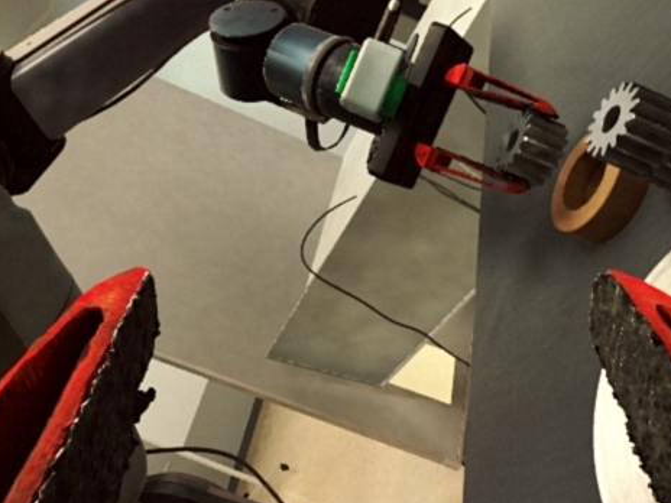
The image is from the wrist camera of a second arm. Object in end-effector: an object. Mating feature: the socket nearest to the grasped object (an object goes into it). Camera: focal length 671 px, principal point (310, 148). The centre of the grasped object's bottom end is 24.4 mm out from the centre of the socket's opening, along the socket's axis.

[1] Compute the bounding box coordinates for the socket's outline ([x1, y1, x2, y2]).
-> [563, 144, 607, 210]
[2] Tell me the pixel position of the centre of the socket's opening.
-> (584, 177)
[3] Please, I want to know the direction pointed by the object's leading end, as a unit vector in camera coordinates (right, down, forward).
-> [0.92, 0.38, 0.05]
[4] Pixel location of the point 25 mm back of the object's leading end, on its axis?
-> (512, 140)
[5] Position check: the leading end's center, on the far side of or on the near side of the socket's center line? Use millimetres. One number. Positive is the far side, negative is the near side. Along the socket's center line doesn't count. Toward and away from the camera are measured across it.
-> +3.4
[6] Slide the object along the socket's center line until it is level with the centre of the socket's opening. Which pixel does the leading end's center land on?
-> (584, 171)
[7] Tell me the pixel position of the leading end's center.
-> (549, 156)
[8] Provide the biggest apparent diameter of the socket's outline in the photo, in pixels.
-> 73 px
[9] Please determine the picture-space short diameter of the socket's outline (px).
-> 33 px
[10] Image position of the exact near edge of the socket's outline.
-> (600, 184)
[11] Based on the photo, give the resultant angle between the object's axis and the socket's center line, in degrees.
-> 1.5°
